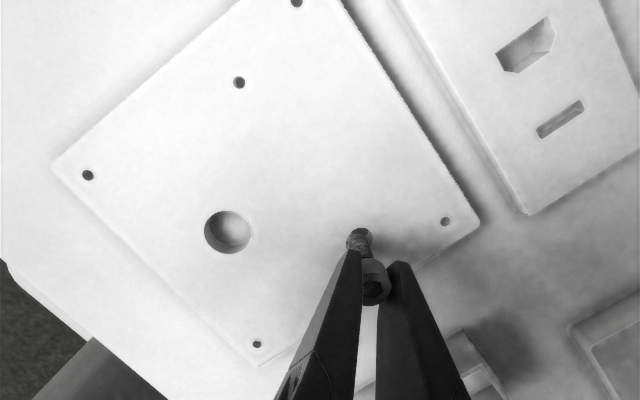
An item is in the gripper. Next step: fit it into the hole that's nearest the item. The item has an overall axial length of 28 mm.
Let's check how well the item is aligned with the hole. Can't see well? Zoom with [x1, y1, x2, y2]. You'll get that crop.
[310, 210, 410, 310]
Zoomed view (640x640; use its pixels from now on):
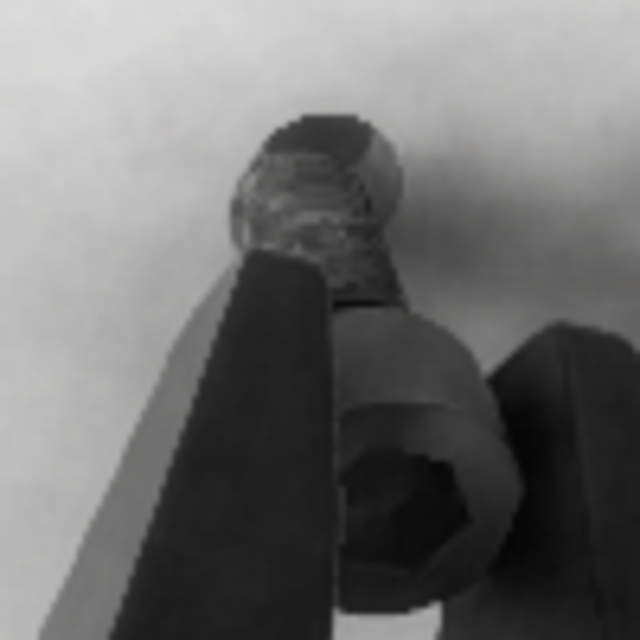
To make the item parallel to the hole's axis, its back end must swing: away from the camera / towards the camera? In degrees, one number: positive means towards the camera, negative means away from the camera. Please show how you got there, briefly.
If it were straight, the item would be seen about 27° from end-on
It's seen about 32° from end-on
Its back end leans 32 - 27 = 5° away from the camera, so its leading end points towards the camera
=> 5
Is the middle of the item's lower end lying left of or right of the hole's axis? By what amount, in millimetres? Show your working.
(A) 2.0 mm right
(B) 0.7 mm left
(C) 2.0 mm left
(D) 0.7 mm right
Leading end at [296, 206], hole at [325, 185]
Gap along the axis ≈ 1.5 mm
Pushed straight in, it lands at [292, 194]
Its miss has a component of 34.3 px left
Scale that way ≈ 17.14 px/mm
Offset = 34.3 / 17.14 = 2.0 mm
=> C
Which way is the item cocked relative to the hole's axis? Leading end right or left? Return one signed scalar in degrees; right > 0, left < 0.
0
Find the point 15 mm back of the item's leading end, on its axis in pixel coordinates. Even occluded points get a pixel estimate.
[341, 352]
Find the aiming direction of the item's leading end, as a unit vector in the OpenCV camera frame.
[-0.07, -0.40, 0.91]
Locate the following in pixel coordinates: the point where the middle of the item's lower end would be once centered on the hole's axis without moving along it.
[329, 196]
